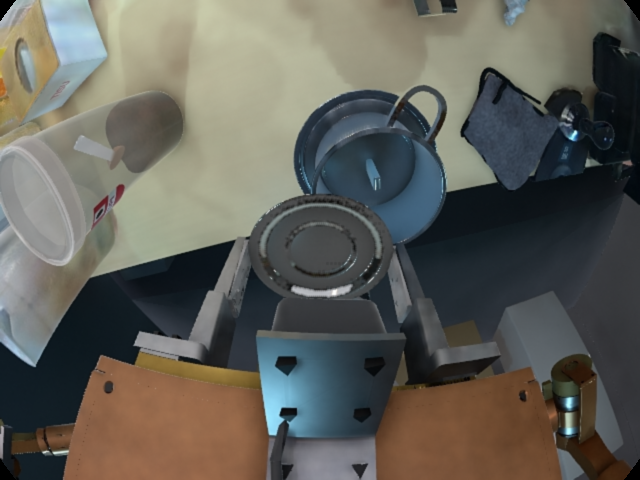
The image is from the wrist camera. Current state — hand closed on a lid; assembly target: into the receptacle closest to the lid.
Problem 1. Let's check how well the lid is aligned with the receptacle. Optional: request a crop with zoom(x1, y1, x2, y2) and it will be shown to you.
zoom(160, 10, 530, 380)
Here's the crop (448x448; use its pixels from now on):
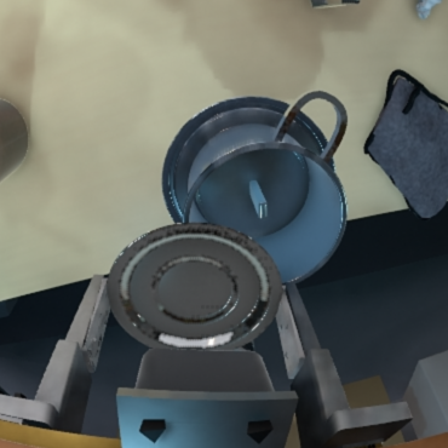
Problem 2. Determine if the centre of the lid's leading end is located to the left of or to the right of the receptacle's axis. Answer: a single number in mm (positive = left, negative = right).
34.8
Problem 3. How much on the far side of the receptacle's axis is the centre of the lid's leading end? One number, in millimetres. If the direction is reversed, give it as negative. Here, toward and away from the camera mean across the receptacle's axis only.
22.1
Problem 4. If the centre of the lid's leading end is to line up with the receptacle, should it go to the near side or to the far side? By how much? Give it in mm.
22.1 mm to the near side
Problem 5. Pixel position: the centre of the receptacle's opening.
[268, 225]
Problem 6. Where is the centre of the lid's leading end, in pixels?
[194, 290]
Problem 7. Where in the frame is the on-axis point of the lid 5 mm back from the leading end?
[194, 297]
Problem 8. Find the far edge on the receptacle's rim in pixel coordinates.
[272, 286]
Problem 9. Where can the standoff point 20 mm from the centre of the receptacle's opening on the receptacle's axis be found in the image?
[278, 252]
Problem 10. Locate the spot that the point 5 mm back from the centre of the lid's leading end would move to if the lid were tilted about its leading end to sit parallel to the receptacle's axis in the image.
[194, 297]
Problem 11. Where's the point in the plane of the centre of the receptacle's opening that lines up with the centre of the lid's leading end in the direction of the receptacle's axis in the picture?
[194, 280]
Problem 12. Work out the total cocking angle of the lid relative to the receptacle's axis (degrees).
0
